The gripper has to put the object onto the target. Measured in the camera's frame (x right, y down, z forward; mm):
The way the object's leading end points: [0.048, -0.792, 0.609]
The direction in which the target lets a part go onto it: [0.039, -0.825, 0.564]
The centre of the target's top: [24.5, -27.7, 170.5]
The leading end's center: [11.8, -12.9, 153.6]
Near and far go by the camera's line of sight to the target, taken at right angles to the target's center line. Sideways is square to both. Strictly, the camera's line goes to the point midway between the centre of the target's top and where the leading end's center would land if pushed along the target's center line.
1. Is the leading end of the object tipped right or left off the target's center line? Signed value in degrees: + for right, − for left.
0.2
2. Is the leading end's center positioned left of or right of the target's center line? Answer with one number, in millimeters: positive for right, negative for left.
-11
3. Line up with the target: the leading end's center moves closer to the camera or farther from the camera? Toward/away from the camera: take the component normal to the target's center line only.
Farther
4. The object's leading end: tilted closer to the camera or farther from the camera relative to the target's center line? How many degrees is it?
Farther, 3.2 deg
